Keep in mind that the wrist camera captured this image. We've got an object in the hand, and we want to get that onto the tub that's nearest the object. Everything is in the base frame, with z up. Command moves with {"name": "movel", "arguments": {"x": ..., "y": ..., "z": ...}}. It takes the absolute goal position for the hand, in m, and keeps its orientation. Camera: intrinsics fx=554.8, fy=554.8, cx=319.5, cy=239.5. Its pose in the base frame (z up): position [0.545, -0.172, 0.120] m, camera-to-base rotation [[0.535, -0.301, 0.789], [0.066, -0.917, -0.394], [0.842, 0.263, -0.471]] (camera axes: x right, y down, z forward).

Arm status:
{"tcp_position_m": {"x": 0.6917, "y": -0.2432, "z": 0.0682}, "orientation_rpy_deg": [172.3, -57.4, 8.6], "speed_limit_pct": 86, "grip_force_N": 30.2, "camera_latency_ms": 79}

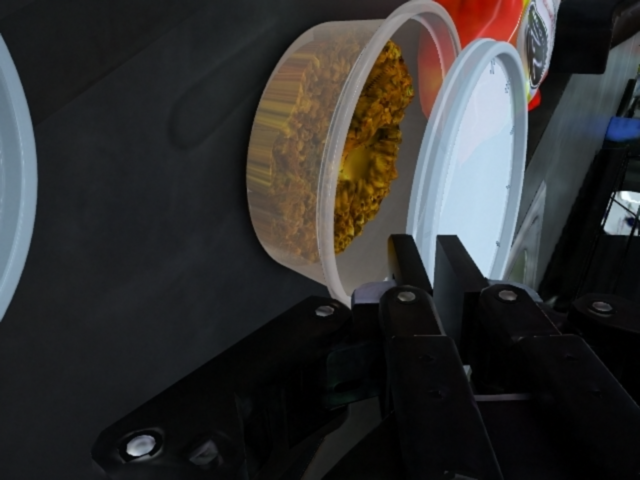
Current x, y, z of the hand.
{"x": 0.6917, "y": -0.2432, "z": 0.0682}
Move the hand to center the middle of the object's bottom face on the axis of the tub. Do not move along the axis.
{"name": "movel", "arguments": {"x": 0.6809, "y": -0.2318, "z": 0.0682}}
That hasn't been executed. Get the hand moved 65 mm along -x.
{"name": "movel", "arguments": {"x": 0.6267, "y": -0.2432, "z": 0.0682}}
